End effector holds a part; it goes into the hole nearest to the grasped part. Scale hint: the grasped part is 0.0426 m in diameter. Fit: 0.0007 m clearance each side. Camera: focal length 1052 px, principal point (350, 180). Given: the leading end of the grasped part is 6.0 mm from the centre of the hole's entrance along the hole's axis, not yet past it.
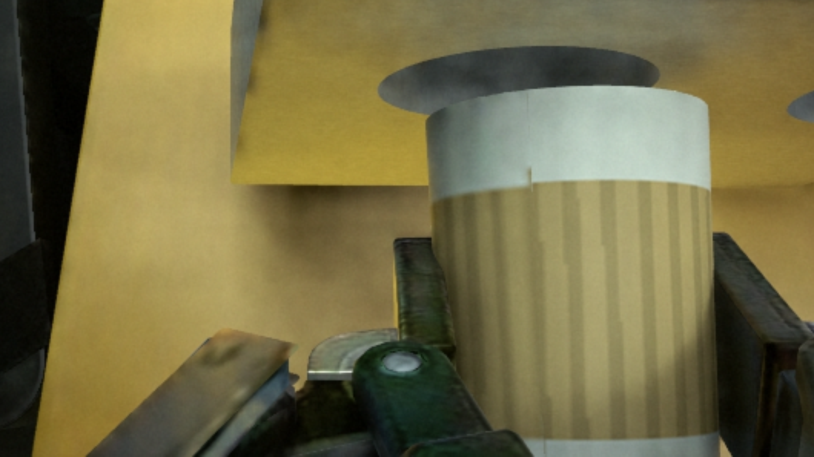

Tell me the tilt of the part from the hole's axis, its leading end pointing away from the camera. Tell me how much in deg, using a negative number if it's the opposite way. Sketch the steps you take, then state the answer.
If it were straight, the part would be seen about 77° from end-on
It's seen about 78° from end-on
Its tail end leans 78 - 77 = 1° farther from the camera, so its leading end points closer to the camera
=> -1
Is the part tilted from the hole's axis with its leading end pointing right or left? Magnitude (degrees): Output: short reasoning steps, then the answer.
Leading end at (563, 118)
30 mm back along its center line: (571, 313)
If it were straight, that would be at (573, 313)
The difference has a component of 1.6 px left
At about 6.79 px/mm, that's 1.6 / 6.79 = 0.2 mm
Its tail end leans asin(0.2 / 30) = 0° that way
=> 0°
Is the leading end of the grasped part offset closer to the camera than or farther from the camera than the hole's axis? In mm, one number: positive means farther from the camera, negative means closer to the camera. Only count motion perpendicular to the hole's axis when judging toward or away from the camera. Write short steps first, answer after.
Leading end at (563, 118), hole at (515, 87)
Gap along the axis ≈ 6.0 mm
Pushed straight in, it lands at (561, 81)
Its miss has a component of 3.1 px closer to the camera
Scale that way ≈ 1.62 px/mm
Offset = 3.1 / 1.62 = 1.9 mm
=> -1.9
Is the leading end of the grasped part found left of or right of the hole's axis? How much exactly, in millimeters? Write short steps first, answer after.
Leading end at (563, 118), hole at (515, 87)
Gap along the axis ≈ 6.0 mm
Pushed straight in, it lands at (561, 81)
Its miss has a component of 45.5 px right
Scale that way ≈ 6.45 px/mm
Offset = 45.5 / 6.45 = 7.1 mm
=> right, 7.1 mm
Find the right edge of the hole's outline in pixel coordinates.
(659, 78)
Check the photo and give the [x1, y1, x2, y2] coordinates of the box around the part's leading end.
[425, 85, 707, 144]
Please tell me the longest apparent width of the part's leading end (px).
282 px
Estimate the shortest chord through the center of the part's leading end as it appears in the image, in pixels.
57 px
